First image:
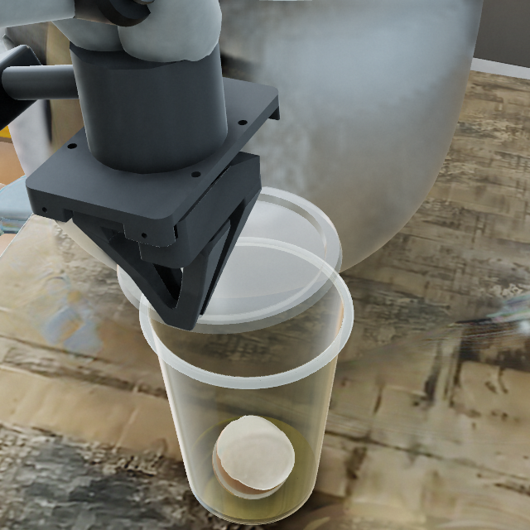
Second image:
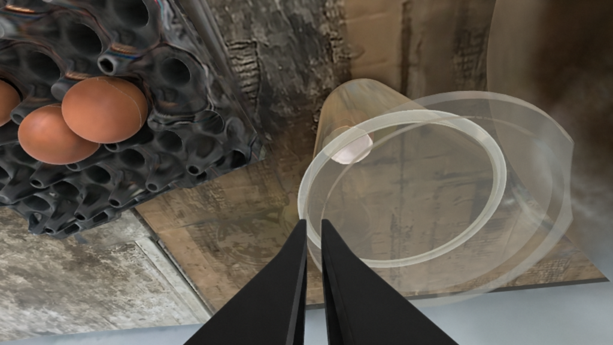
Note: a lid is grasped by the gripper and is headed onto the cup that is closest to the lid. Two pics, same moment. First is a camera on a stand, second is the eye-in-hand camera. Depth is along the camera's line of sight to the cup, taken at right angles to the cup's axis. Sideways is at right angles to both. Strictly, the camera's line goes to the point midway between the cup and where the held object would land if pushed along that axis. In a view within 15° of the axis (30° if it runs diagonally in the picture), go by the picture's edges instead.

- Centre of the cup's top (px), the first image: (246, 304)
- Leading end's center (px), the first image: (229, 256)
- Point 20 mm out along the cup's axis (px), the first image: (247, 274)
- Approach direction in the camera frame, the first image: [-0.02, 0.75, 0.66]
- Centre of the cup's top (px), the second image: (398, 208)
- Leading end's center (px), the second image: (430, 221)
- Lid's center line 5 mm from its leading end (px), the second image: (435, 229)
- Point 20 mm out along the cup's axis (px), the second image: (409, 236)
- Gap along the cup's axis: 22 mm
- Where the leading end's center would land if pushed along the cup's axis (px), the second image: (413, 189)
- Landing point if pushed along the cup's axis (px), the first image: (229, 289)

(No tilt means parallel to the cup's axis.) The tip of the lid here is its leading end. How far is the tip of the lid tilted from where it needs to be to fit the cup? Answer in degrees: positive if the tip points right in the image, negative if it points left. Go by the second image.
-2°

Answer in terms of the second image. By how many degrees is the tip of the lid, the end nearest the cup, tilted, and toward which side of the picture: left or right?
2° to the left

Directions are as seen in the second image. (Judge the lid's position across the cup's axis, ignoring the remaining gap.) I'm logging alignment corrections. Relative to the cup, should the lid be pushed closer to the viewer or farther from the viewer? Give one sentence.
It should be pushed farther from the viewer.

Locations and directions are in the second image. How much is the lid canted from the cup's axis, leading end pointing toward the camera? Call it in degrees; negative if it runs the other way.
-5

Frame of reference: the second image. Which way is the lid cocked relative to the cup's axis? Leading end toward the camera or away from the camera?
Away

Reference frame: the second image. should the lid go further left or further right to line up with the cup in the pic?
further left
